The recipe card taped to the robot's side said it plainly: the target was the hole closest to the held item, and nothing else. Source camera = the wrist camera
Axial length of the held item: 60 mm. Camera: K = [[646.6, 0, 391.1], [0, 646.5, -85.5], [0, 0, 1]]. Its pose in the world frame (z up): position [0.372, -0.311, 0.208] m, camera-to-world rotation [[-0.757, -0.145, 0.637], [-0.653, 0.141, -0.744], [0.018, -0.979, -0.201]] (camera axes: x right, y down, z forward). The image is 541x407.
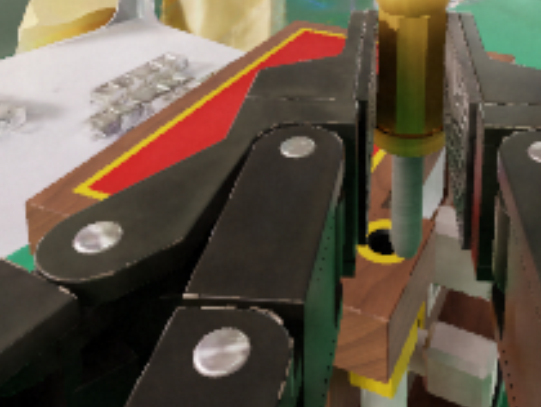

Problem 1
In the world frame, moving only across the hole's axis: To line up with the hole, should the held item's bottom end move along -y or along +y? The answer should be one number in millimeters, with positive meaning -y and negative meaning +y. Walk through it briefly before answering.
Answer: Move right ≈ -4.0 mm, along [-0.77, -0.64, 0.00]
Move farther from the camera ≈ 9.0 mm, along [0.64, -0.77, 0.00]
y: -4.0 × -0.64 + 9.0 × -0.77 = -4.4 mm
Final answer: +4.4
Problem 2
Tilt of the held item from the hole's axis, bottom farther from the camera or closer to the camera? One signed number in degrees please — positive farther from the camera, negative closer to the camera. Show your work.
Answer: Bottom at (405, 252)
50 mm back along its center line: (412, 4)
If it were straight, that would be at (411, 7)
The difference has a component of 2.8 px farther from the camera
At about 1.89 px/mm, that's 2.8 / 1.89 = 1.5 mm
Its top leans asin(1.5 / 50) = 2° that way, so its bottom points closer to the camera
Final answer: -2
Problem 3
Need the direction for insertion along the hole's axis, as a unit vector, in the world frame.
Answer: [0.00, 0.00, -1.00]
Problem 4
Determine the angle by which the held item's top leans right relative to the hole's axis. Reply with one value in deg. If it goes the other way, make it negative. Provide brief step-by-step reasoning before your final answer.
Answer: Bottom at (405, 252)
50 mm back along its center line: (412, 4)
If it were straight, that would be at (411, 7)
The difference has a component of 0.6 px right
At about 5.59 px/mm, that's 0.6 / 5.59 = 0.1 mm
Its top leans asin(0.1 / 50) = 0° that way
Final answer: 0
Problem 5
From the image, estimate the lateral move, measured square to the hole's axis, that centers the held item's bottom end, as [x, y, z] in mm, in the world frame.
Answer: [8.8, -4.4, 0.0]
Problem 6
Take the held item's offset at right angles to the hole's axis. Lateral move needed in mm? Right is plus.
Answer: -4.0 mm
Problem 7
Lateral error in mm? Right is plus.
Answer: 4.0 mm
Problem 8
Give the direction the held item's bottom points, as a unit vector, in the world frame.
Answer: [-0.02, 0.02, -1.00]
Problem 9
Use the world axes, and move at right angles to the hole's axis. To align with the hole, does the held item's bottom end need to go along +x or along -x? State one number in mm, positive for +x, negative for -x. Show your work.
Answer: Move right ≈ -4.0 mm, along [-0.77, -0.64, 0.00]
Move farther from the camera ≈ 9.0 mm, along [0.64, -0.77, 0.00]
x: -4.0 × -0.77 + 9.0 × 0.64 = 8.8 mm
Final answer: +8.8
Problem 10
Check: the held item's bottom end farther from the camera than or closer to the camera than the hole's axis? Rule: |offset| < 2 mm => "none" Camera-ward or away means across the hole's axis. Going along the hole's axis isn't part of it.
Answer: Closer
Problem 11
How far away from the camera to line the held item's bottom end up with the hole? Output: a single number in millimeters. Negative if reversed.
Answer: +9.0
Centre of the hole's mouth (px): (385, 240)
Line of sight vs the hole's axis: 52°
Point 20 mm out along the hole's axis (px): (387, 154)
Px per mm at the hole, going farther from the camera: 3.3
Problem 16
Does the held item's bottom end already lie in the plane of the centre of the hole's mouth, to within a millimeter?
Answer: No
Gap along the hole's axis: 4.6 mm
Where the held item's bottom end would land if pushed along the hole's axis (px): (405, 273)
